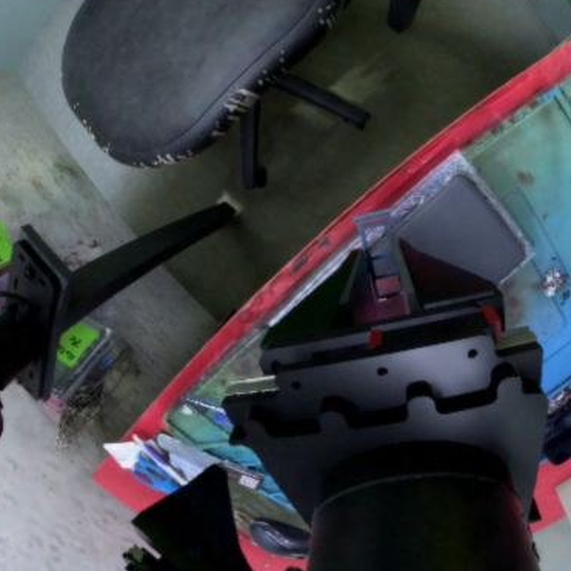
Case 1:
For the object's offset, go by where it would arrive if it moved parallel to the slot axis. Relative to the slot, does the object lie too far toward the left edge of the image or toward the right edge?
It lies too far toward the left edge.
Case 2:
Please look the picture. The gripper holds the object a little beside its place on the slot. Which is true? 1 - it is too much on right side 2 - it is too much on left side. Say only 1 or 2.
2
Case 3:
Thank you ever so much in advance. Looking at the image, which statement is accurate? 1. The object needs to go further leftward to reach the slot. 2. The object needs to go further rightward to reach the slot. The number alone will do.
2
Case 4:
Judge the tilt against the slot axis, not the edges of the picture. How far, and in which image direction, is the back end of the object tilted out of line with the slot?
6° to the right
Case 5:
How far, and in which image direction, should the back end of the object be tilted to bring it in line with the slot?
6° to the left
